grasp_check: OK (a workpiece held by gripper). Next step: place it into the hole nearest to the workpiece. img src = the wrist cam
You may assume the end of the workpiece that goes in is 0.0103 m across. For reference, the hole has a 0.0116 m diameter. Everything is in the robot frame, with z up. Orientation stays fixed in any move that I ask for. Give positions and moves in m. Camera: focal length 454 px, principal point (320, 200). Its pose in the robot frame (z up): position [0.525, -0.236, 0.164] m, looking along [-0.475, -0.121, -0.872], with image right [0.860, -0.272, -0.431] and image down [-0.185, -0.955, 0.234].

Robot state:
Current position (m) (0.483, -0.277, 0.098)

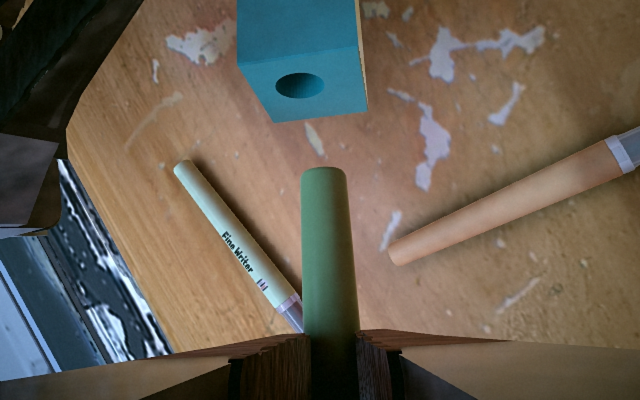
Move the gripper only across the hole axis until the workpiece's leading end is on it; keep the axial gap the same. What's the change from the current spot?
(-0.008, -0.002, -0.005)
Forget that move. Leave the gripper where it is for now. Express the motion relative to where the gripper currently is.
(0.000, 0.000, 0.000)
